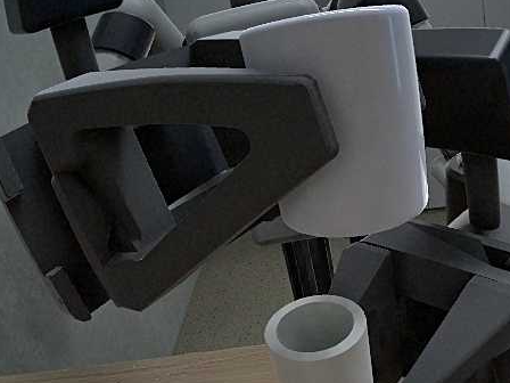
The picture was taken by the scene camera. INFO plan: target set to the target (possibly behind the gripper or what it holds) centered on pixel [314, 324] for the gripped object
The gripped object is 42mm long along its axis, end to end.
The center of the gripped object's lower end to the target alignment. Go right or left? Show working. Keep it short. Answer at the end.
Leading end at [354, 204], target at [314, 324]
Gap along the axis ≈ 28.0 mm
Pushed straight on, it lands at [367, 303]
Its miss has a component of 55.3 px right
Scale that way ≈ 3.92 px/mm
Offset = 55.3 / 3.92 = 14.1 mm
=> left
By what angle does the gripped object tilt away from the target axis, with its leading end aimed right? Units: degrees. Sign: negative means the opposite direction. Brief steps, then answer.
Leading end at [354, 204]
30 mm back along its center line: [332, 72]
If it were straight, that would be at [334, 72]
The difference has a component of 1.6 px left
At about 4.98 px/mm, that's 1.6 / 4.98 = 0.3 mm
Its back end leans asin(0.3 / 30) = 1° that way, so its leading end points right
=> 1
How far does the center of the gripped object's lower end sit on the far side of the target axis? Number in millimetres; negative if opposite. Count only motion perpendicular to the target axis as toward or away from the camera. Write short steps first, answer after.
Leading end at [354, 204], target at [314, 324]
Gap along the axis ≈ 28.0 mm
Pushed straight on, it lands at [367, 303]
Its miss has a component of 12.7 px to the far side
Scale that way ≈ 2.39 px/mm
Offset = 12.7 / 2.39 = 5.3 mm
=> 5.3
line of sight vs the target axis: 52°
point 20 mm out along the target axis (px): [299, 256]
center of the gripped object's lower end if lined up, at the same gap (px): [293, 224]
